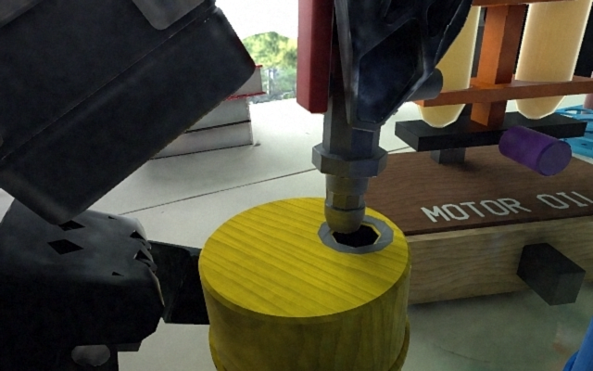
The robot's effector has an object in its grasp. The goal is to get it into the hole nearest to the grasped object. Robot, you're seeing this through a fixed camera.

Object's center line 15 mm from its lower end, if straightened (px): (343, 179)
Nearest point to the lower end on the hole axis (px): (355, 226)
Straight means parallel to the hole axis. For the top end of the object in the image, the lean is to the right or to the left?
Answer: right
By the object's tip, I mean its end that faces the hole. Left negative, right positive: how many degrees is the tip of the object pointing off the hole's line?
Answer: -4°
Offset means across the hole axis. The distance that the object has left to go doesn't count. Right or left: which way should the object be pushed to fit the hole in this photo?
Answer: It should be pushed to the right.
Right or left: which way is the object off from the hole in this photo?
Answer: It's off to the left.
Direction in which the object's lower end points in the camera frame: [-0.02, 0.92, 0.39]
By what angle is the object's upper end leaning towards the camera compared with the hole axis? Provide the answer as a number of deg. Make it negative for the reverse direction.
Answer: -2
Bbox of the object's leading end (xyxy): [326, 217, 360, 234]
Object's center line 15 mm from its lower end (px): (347, 179)
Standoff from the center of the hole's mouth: 1.8 mm
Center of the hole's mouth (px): (355, 232)
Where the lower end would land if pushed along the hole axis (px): (343, 230)
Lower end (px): (343, 225)
